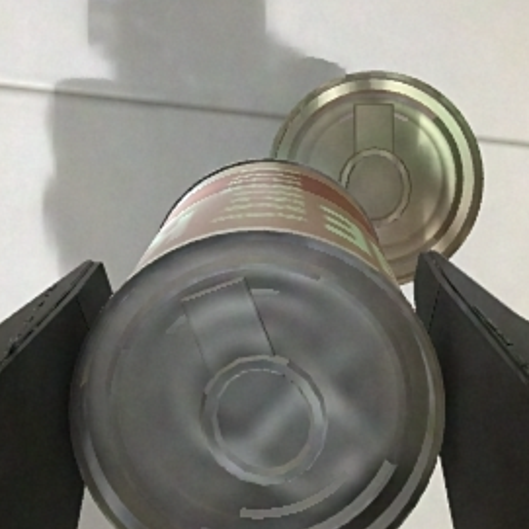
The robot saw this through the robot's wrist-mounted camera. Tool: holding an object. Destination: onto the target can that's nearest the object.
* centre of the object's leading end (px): (267, 271)
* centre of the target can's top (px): (375, 179)
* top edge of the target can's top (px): (375, 69)
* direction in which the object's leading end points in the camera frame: [-0.03, -0.12, 0.99]
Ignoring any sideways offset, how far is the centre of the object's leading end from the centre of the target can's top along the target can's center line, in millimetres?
Unclear from nearly end-on: probably 1 to 24 mm. A side view would settle it.
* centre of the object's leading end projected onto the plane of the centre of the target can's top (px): (268, 265)
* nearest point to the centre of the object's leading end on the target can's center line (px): (380, 181)
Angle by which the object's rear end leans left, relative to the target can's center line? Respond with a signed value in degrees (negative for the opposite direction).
0
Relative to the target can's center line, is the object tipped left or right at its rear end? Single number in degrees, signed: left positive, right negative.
0
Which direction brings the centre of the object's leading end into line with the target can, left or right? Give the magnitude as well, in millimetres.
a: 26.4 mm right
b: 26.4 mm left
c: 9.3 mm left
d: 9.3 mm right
a
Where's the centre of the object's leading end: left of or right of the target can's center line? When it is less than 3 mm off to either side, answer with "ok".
left
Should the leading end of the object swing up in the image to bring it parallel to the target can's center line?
no
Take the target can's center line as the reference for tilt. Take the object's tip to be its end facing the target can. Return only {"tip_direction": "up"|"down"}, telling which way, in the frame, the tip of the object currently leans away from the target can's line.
{"tip_direction": "up"}
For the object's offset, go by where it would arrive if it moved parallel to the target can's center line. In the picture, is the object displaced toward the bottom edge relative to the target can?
Yes
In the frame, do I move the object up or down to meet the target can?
up
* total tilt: 6°
